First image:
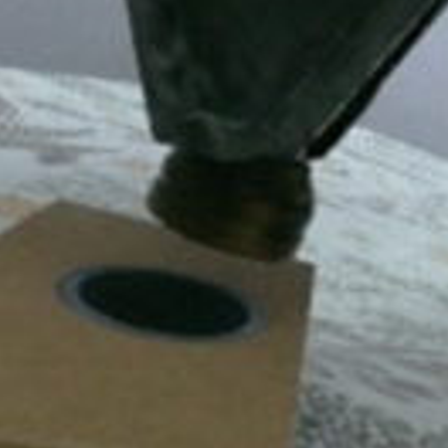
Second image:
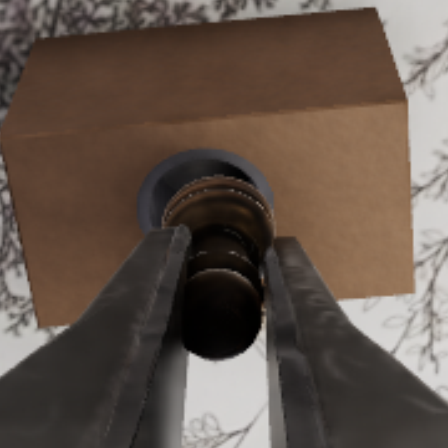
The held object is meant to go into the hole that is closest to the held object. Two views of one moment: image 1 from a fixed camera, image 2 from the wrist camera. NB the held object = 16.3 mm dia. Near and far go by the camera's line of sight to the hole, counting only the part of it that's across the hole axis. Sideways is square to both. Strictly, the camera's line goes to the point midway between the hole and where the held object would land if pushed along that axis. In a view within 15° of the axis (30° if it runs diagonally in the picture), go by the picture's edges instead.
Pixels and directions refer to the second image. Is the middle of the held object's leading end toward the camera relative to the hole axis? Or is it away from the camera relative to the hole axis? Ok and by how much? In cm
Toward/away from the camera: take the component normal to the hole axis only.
0.36 cm toward
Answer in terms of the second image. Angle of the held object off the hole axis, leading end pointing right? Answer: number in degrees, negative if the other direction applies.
0
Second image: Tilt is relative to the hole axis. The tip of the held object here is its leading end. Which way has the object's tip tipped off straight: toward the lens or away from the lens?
Away from the lens, by 7°.
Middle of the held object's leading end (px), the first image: x=222, y=229
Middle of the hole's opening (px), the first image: x=168, y=301
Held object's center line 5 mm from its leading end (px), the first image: x=241, y=189
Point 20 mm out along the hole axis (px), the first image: x=217, y=135
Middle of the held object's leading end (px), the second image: x=218, y=227
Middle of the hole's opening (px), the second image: x=205, y=208
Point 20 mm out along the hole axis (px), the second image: x=203, y=288
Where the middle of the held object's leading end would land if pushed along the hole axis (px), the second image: x=218, y=188
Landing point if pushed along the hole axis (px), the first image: x=196, y=316
